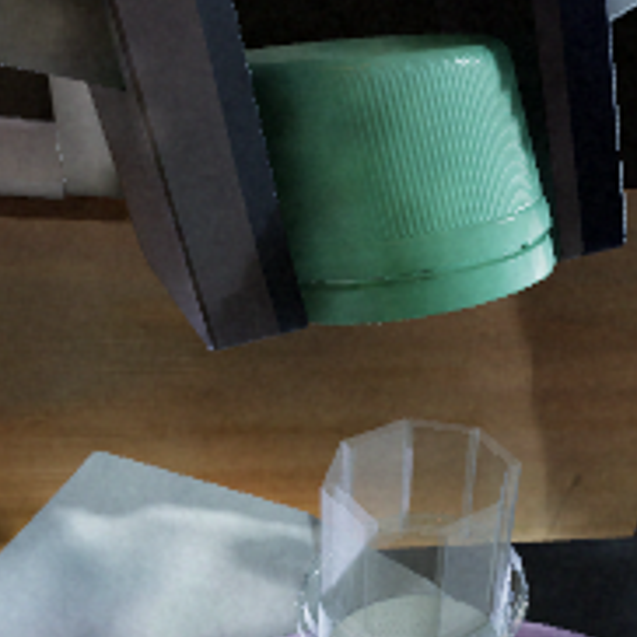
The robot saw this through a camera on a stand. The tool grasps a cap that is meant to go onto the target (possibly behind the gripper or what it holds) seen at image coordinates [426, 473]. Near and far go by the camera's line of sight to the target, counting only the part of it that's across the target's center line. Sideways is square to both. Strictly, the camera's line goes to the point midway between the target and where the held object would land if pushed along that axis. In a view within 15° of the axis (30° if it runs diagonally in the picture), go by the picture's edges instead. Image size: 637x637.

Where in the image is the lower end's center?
[422, 282]
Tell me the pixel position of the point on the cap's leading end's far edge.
[436, 251]
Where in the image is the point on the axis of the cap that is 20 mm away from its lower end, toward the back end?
[366, 76]
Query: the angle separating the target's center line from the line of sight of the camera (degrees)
48°
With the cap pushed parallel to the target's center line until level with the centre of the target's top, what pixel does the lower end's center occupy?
[408, 494]
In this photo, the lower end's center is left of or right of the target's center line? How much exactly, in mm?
left, 1.6 mm
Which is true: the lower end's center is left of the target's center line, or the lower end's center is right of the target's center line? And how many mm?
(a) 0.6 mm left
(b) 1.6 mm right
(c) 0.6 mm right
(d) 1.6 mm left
d
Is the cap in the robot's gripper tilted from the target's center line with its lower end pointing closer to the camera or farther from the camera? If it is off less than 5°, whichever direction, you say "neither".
closer
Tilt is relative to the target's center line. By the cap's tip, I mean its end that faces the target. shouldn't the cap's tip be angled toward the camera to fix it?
no
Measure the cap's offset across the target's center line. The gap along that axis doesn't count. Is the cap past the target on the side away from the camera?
No
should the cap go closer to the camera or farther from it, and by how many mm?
farther from the camera, 3.5 mm
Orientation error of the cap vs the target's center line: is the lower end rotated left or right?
right
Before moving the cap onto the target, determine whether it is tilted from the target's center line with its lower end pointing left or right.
right
